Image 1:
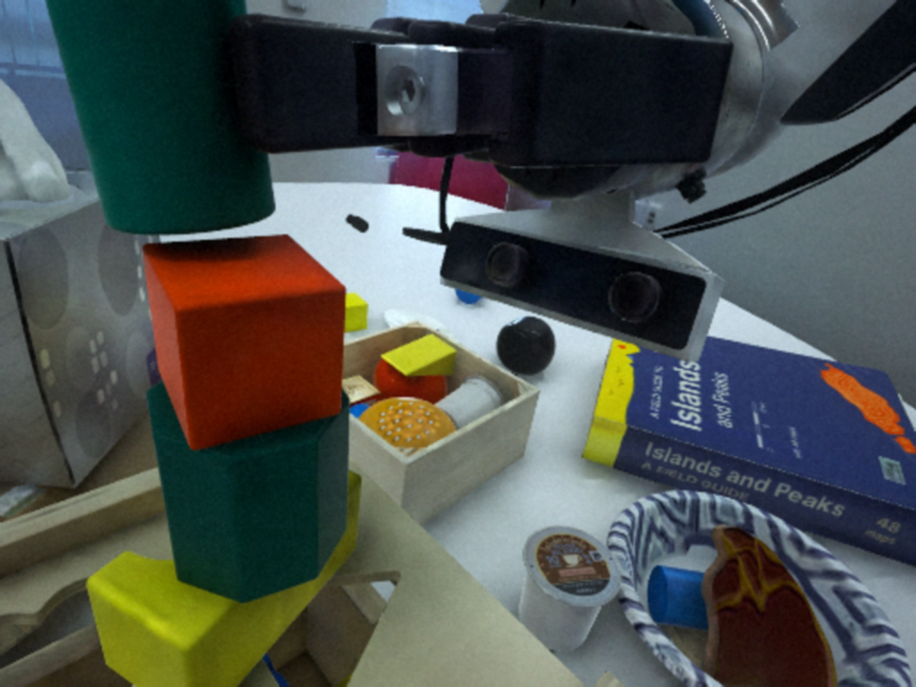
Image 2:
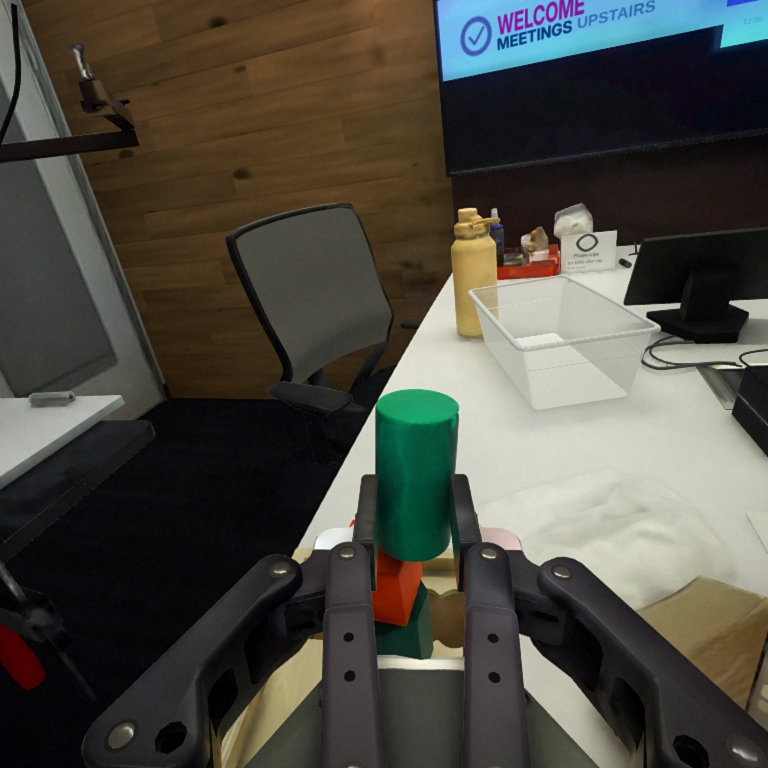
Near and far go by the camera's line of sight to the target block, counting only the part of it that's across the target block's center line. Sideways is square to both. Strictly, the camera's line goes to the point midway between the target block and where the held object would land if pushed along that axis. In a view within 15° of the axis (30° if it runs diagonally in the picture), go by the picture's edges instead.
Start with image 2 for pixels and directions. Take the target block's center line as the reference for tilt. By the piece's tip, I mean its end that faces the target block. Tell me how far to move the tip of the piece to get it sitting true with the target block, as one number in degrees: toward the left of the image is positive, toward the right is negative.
-9°

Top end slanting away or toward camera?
away

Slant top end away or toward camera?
toward

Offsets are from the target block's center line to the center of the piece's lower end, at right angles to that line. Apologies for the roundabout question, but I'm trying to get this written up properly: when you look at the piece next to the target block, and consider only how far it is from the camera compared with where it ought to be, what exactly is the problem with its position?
It's too close to the camera

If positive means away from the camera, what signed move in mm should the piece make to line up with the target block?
+3.2 mm

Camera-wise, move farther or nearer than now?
Farther

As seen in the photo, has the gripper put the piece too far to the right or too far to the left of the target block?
It has put it too far to the right.

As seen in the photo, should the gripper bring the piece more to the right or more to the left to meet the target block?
It should bring it more to the left.

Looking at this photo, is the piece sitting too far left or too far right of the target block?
It's sitting too far right.
